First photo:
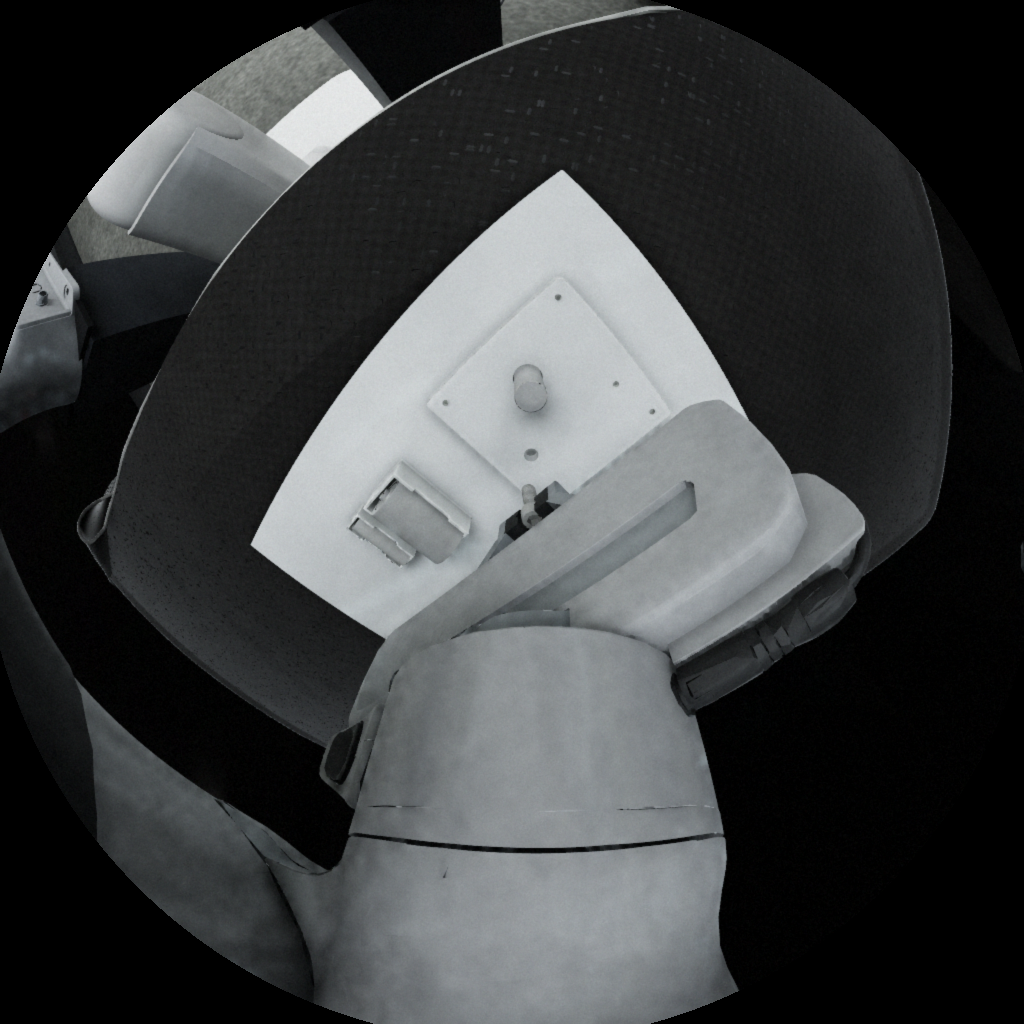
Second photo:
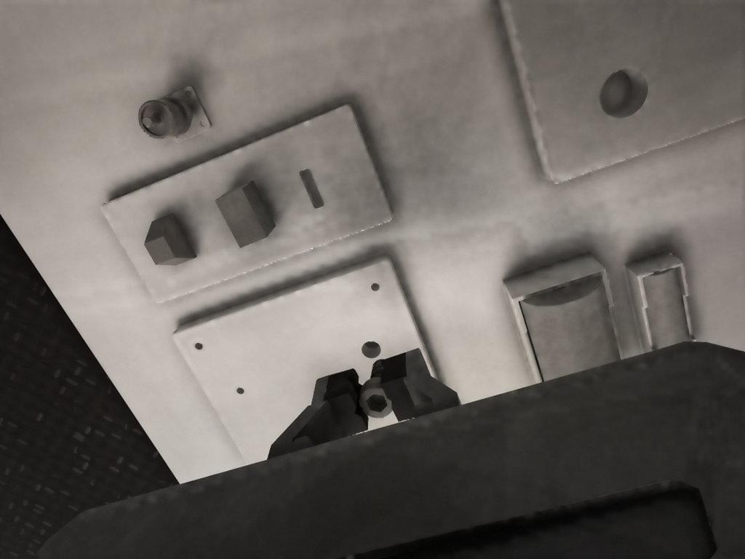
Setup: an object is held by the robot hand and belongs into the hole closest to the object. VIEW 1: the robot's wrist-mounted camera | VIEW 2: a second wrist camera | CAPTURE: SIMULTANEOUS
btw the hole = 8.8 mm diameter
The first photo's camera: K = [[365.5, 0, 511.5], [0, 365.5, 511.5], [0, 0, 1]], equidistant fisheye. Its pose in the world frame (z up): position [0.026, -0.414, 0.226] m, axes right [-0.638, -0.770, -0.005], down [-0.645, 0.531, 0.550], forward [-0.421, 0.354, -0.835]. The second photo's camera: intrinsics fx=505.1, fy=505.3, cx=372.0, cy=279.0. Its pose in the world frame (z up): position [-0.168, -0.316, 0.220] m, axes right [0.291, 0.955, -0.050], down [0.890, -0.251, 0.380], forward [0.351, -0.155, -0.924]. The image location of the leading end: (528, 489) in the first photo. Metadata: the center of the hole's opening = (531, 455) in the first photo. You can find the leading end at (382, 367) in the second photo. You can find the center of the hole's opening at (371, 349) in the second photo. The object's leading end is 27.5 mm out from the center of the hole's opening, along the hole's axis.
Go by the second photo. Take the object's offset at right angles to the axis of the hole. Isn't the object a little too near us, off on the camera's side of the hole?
Yes

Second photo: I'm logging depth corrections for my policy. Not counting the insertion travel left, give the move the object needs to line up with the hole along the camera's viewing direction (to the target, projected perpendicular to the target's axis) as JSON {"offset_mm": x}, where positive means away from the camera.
{"offset_mm": 8.3}

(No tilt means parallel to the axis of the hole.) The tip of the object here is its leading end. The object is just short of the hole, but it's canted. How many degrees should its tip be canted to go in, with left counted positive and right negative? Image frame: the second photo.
+3°

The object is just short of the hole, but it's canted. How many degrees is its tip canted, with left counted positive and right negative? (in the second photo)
-3°

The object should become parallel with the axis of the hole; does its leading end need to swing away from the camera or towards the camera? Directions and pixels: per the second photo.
towards

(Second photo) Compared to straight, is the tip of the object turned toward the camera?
No
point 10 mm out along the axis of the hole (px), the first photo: (531, 462)
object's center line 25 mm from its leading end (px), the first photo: (533, 516)
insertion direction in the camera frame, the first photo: [0.00, -0.55, 0.84]
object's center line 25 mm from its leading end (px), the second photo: (377, 398)
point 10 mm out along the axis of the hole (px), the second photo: (370, 361)
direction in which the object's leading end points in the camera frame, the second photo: [0.09, -0.29, 0.95]
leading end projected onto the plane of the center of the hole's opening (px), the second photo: (384, 335)
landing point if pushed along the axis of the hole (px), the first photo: (526, 468)
